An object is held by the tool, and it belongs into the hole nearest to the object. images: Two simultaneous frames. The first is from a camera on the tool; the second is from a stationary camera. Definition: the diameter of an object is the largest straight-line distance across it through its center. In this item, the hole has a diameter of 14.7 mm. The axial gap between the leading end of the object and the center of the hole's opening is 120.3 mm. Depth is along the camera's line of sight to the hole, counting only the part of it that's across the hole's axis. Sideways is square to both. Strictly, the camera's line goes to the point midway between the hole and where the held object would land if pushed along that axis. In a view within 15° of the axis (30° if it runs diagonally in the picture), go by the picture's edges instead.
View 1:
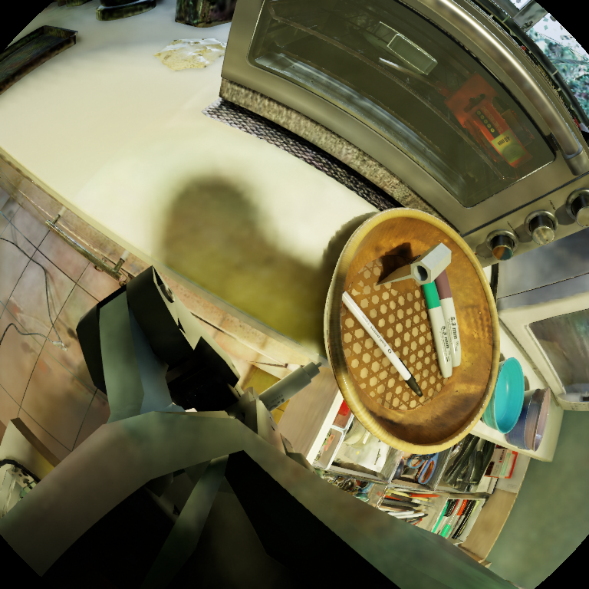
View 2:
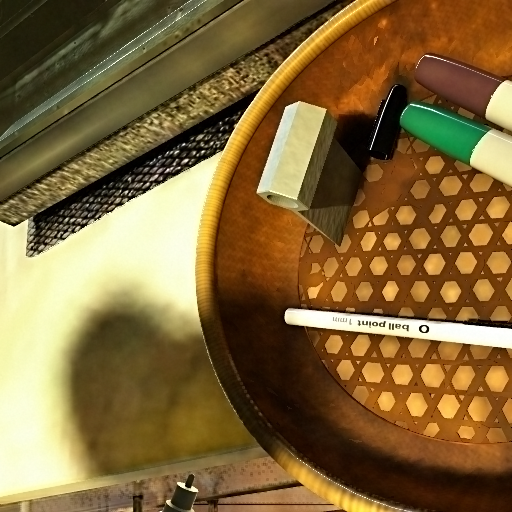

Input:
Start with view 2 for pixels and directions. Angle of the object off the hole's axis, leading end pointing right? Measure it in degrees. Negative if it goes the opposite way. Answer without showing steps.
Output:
2.8
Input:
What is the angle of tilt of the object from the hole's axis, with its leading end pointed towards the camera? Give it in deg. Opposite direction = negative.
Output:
-0.2
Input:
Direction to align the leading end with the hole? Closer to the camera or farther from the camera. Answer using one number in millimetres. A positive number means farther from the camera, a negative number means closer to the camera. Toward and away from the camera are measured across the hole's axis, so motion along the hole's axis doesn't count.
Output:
3.9
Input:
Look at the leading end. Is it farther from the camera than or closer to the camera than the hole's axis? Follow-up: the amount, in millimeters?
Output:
3.9 mm closer
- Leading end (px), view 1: x=321, y=362
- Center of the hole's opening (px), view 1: x=420, y=273
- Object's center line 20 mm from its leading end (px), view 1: x=296, y=380
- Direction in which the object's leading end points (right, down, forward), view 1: [0.79, -0.45, 0.41]
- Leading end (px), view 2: x=192, y=474
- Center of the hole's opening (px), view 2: x=282, y=201
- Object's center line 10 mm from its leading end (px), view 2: x=183, y=498
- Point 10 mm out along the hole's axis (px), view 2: x=275, y=222
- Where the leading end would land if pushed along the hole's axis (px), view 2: x=284, y=199
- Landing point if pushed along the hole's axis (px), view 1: x=424, y=275
